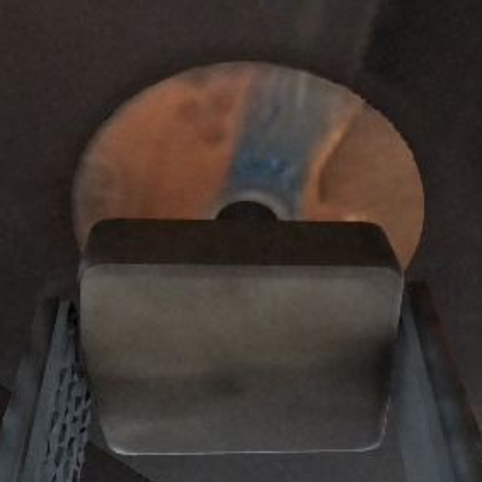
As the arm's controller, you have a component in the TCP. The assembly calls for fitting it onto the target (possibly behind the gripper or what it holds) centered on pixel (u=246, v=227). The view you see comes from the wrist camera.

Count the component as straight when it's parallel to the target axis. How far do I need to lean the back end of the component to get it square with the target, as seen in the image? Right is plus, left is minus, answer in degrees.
-2°
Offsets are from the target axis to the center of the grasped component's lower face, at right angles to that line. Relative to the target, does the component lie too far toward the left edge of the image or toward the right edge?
It lies too far toward the left edge.
